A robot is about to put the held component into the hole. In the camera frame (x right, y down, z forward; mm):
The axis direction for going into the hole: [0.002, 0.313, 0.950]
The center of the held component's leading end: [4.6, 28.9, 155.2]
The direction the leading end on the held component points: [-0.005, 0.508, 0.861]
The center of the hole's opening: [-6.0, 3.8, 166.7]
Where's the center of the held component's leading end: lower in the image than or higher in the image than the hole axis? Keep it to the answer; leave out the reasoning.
Lower
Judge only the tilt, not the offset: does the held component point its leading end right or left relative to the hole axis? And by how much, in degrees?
0 degrees
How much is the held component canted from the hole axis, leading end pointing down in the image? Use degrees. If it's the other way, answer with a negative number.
12
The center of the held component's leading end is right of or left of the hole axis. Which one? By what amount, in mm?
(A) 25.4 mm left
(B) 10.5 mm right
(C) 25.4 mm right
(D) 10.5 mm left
B
